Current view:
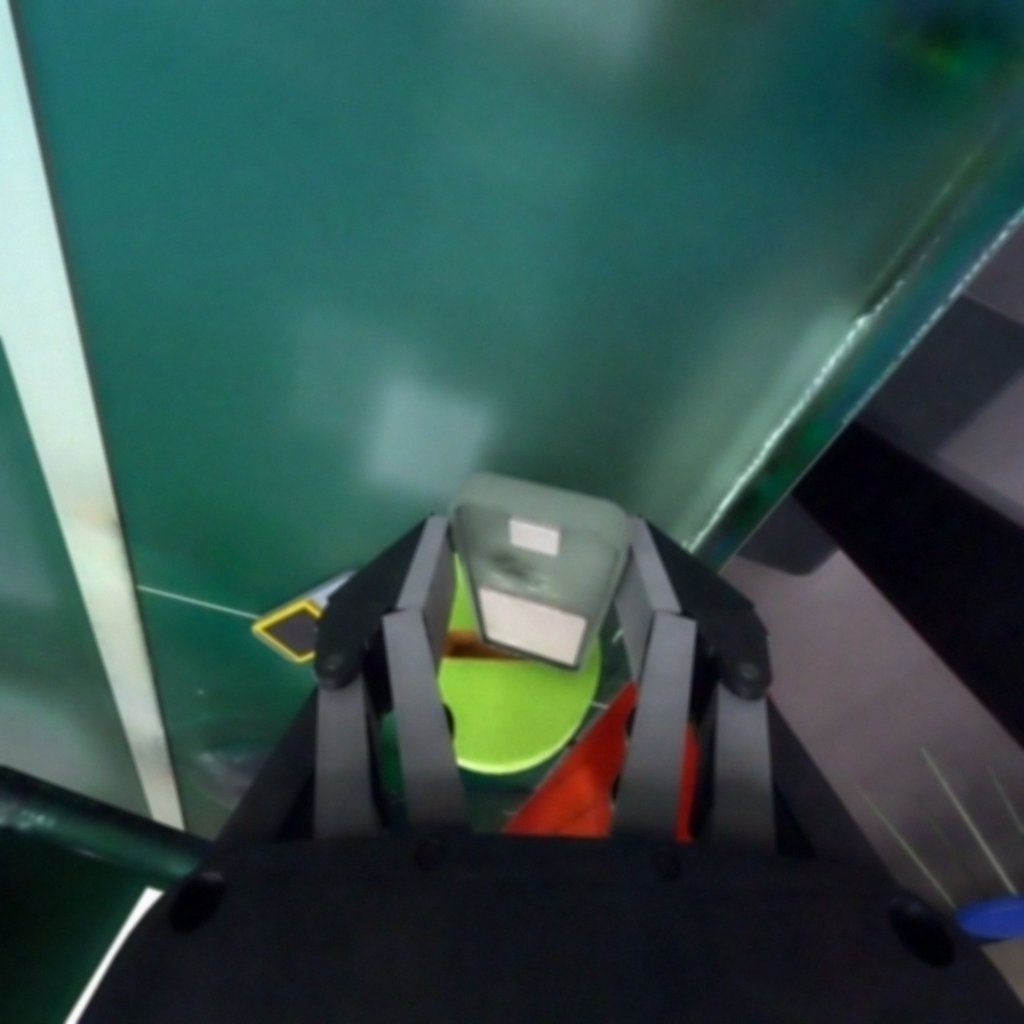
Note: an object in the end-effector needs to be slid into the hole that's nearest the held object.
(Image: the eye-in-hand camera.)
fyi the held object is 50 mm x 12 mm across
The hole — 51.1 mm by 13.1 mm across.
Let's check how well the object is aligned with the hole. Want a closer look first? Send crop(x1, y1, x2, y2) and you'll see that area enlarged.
crop(410, 430, 710, 730)
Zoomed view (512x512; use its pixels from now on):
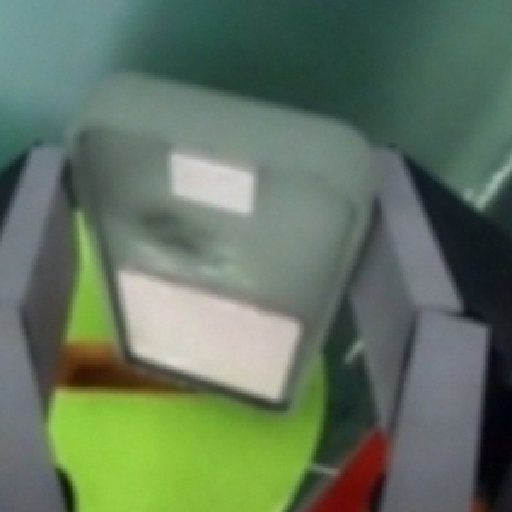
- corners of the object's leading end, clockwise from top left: [146, 332], [287, 377], [277, 417], [132, 369]
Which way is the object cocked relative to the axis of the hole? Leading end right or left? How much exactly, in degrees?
0°
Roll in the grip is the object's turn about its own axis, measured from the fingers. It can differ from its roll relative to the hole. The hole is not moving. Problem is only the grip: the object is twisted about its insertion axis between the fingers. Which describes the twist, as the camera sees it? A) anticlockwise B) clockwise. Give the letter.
B
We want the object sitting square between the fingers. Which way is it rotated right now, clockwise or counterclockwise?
Right now it's rotated clockwise, by 17°.
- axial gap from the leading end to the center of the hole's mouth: 4.6 mm
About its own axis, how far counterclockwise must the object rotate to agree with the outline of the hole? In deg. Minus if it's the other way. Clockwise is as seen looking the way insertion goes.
16
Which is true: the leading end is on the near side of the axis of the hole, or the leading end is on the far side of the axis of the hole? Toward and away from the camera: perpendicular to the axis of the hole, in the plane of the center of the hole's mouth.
near side
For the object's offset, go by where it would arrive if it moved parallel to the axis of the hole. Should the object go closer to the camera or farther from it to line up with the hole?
Farther
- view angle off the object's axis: 19°
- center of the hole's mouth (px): [147, 368]
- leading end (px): [209, 373]
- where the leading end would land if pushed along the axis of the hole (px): [209, 378]
